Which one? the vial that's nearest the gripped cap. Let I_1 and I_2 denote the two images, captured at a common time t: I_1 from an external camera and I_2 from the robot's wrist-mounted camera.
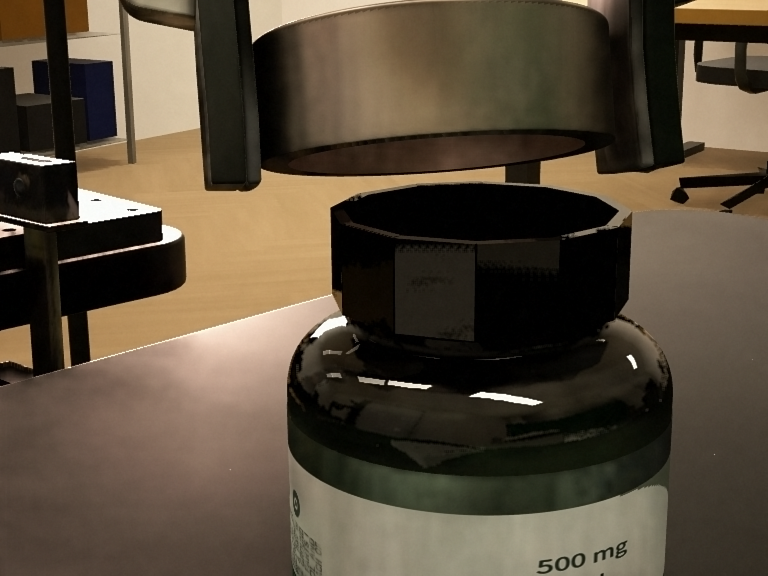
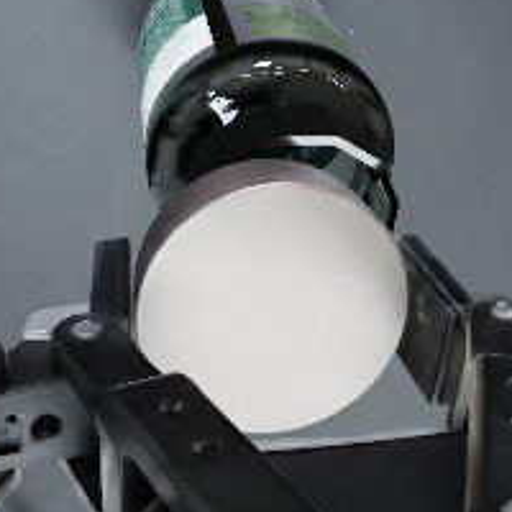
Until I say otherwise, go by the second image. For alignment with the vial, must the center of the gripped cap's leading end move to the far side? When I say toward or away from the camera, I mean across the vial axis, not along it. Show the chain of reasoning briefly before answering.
The second image: leading end at (261, 281), vial at (295, 229)
The first image: leading end at (436, 156), vial at (479, 208)
Let g be the gap along the axis, d the offset away from the second image's camera, and s the offset to the right in the second image
s ≈ -10.2 mm
In the second image it looks 8.3 mm out along the axis: 0.62 g + 0.78 d + 0.04 s = 8.3
In the first image it looks 8.0 mm out along the axis: 0.98 g - 0.17 d + 0.11 s = 8.0
Solving: g = 9.9 mm, d = 3.3 mm
Final answer: No
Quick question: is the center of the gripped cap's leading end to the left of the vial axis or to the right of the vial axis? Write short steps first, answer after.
Leading end at (261, 281), vial at (295, 229)
Gap along the axis ≈ 9.9 mm
Pushed straight on, it lands at (254, 253)
Its miss has a component of 45.8 px left
Scale that way ≈ 4.51 px/mm
Offset = 45.8 / 4.51 = 10.2 mm
Final answer: Left
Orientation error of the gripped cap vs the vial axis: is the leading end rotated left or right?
Left
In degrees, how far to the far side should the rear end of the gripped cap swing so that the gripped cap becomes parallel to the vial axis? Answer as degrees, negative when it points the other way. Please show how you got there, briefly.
Leading end at (261, 281)
10 mm back along its center line: (269, 301)
If it were straight, that would be at (268, 312)
The difference has a component of 9.6 px to the near side
At about 3.57 px/mm, that's 9.6 / 3.57 = 2.7 mm
Its rear end leans asin(2.7 / 10) = 16° that way, so its leading end points to the far side
Final answer: 16
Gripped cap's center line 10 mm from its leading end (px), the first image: (431, 90)
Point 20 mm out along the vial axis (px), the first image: (481, 83)
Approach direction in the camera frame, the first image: [0.01, 0.96, 0.27]
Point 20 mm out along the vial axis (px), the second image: (314, 288)
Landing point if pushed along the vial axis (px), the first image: (435, 219)
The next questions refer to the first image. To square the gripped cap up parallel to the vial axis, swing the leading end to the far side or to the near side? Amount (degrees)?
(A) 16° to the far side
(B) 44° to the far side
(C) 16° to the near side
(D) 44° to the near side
A
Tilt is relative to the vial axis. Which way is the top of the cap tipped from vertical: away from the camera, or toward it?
away
